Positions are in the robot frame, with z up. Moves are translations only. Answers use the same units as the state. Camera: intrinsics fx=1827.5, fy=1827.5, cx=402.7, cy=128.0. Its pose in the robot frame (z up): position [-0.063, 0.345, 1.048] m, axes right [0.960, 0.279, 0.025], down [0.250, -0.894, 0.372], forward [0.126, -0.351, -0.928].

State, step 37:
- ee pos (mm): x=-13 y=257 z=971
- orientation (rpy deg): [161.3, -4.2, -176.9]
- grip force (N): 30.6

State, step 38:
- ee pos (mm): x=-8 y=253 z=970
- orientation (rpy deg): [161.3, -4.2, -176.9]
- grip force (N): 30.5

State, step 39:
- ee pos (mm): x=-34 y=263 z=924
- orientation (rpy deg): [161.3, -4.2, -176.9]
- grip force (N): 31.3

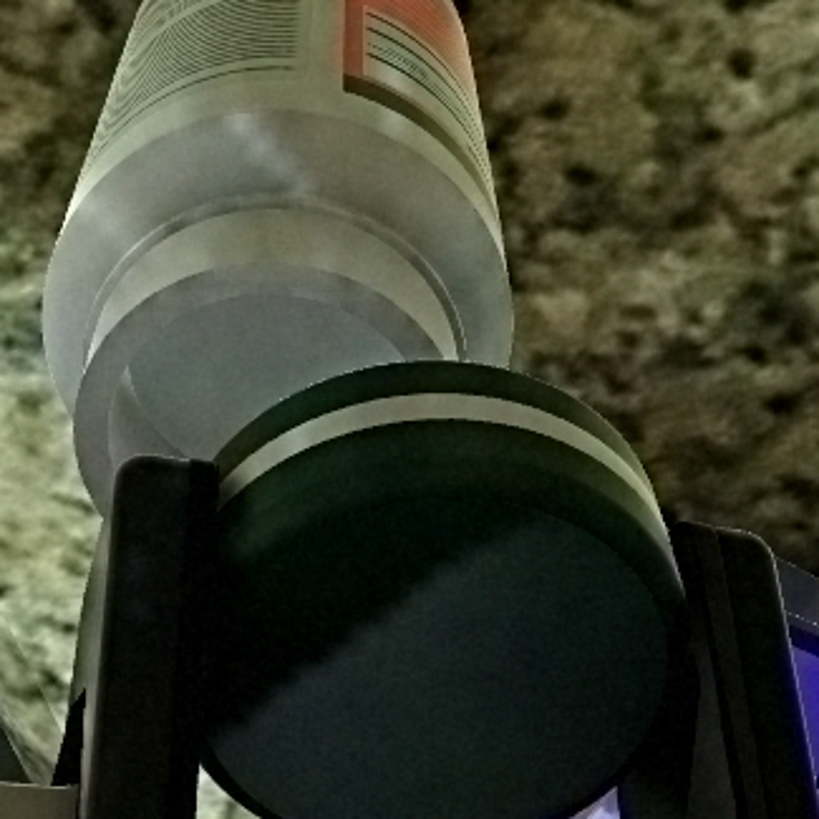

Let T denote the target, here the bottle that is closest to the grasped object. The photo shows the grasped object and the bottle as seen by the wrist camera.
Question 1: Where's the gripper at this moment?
x=-34 y=263 z=924
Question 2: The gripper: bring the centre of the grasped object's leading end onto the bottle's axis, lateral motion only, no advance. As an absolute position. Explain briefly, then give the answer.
Now at x=-34 y=263 z=924
Move by x=-11 y=-9 z=0
x: -34 - 11 = -45
y: 263 - 9 = 254
z: 924 + 0 = 924
Answer: x=-45 y=254 z=924
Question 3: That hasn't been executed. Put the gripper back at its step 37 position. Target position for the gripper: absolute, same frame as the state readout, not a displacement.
x=-13 y=257 z=971
